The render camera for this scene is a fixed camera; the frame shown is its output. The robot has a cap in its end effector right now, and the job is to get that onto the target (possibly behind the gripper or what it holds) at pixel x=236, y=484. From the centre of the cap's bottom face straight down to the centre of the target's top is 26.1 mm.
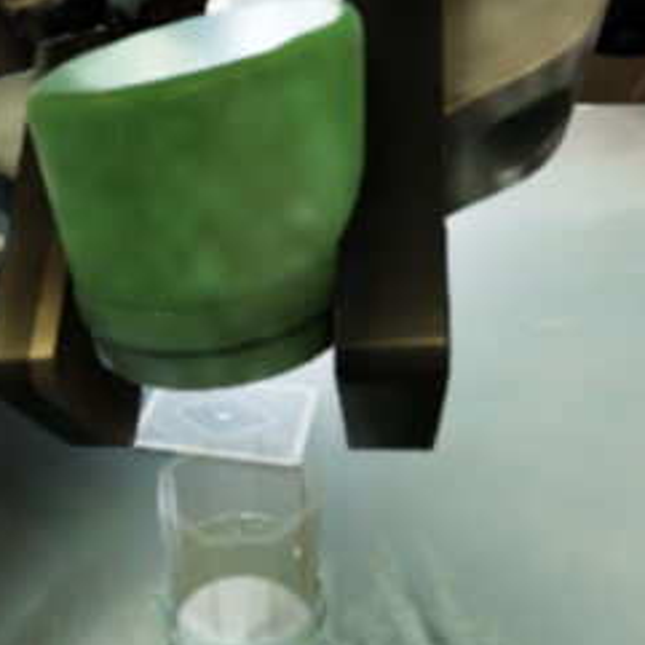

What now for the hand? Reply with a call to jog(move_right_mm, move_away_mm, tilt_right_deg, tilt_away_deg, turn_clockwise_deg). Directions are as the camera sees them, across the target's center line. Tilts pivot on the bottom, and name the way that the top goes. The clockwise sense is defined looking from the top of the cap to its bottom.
jog(0.4, 3.6, 4, -1, 0)
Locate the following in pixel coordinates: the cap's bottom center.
(221, 314)
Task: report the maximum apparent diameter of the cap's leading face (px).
269
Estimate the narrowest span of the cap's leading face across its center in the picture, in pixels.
131
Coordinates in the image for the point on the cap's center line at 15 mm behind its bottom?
(197, 152)
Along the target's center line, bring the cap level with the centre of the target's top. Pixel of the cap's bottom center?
(235, 505)
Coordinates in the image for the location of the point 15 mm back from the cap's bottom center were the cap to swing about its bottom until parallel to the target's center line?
(210, 151)
